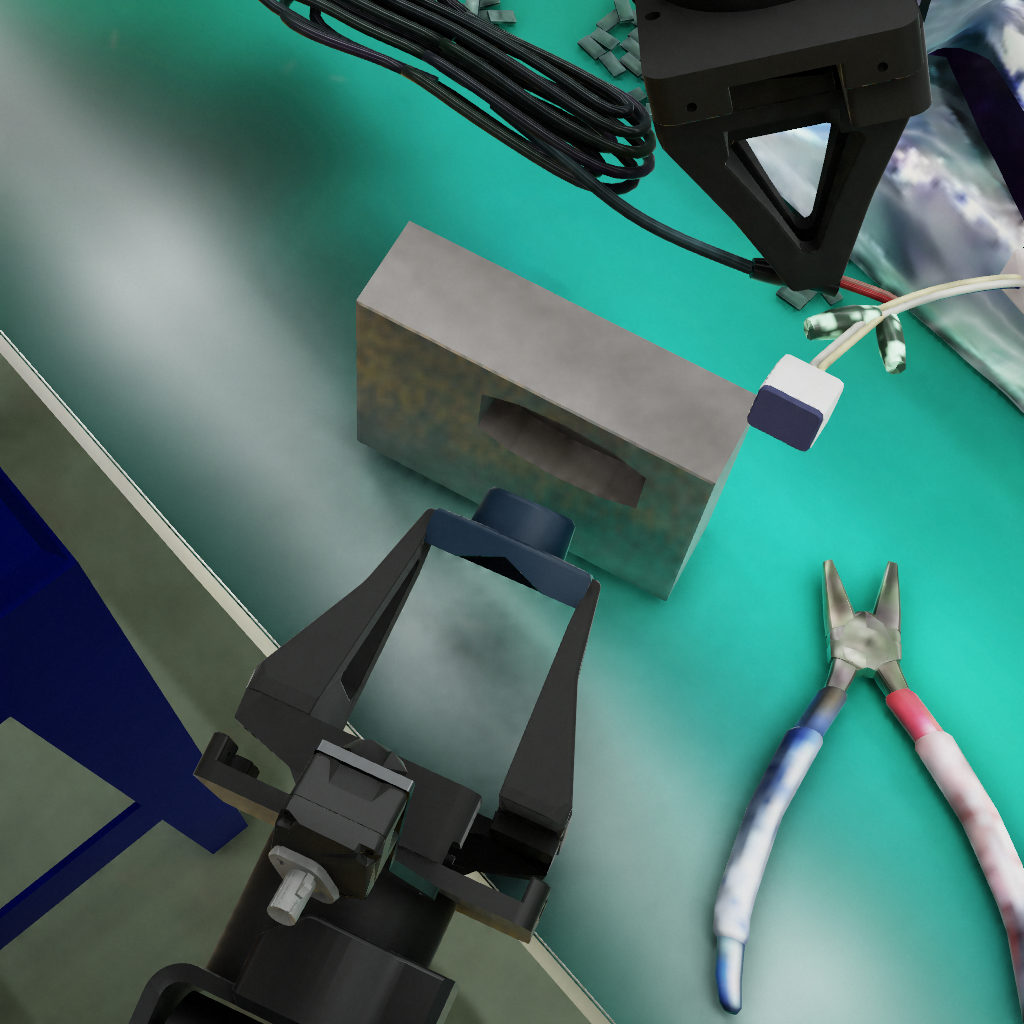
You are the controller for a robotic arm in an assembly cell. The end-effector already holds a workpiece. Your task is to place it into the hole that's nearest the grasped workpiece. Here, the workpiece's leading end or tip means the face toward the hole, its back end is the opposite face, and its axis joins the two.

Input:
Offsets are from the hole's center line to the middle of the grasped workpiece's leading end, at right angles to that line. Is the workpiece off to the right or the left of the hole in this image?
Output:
The right
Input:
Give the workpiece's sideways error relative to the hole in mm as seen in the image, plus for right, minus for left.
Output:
+1 mm
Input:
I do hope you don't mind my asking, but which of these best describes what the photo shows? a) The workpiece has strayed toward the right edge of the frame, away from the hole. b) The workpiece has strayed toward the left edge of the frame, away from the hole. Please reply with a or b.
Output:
a
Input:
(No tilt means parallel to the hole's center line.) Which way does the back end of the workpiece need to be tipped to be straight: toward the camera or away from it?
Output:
The back end needs to be tipped toward the camera.
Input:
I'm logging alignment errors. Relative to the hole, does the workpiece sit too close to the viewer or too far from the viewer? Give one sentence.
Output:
It sits too far from the viewer.
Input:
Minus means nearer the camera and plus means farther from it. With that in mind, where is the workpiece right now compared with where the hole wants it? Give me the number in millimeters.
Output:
+2 mm
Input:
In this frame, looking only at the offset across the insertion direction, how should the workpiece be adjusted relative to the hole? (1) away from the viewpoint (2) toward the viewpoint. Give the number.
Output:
2
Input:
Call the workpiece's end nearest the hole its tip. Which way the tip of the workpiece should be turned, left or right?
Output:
It should be turned to the right.
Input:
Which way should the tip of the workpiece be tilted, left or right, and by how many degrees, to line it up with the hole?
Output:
Right, 6.7 degrees
